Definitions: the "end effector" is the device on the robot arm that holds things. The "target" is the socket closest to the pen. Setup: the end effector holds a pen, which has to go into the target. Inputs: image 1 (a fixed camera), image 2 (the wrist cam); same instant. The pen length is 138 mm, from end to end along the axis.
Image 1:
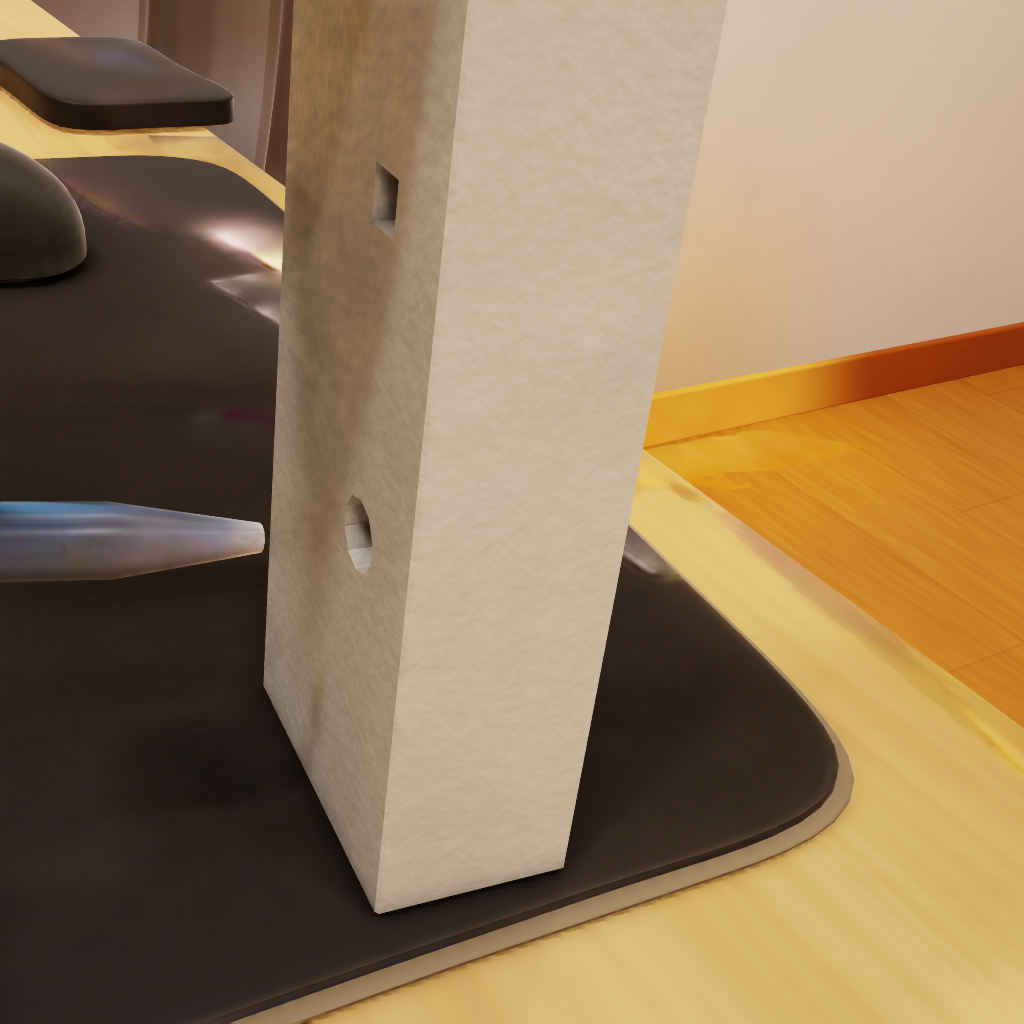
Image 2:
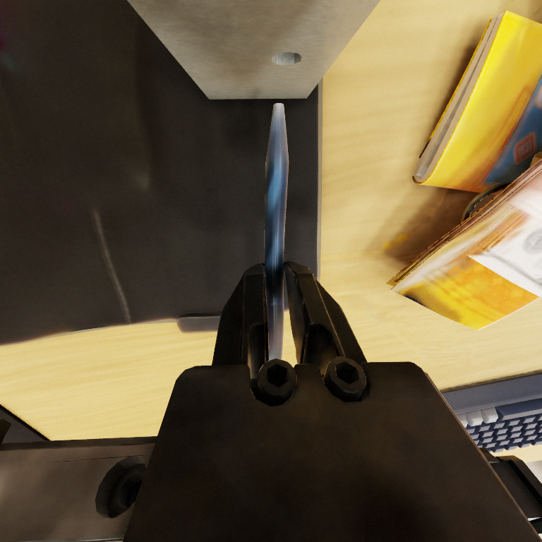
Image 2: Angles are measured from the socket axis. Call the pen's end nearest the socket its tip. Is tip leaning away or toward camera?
away

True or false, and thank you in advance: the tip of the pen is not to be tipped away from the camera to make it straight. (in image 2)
True

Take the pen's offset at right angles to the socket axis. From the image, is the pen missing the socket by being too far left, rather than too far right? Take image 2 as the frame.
Yes

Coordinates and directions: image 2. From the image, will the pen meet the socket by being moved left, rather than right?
No
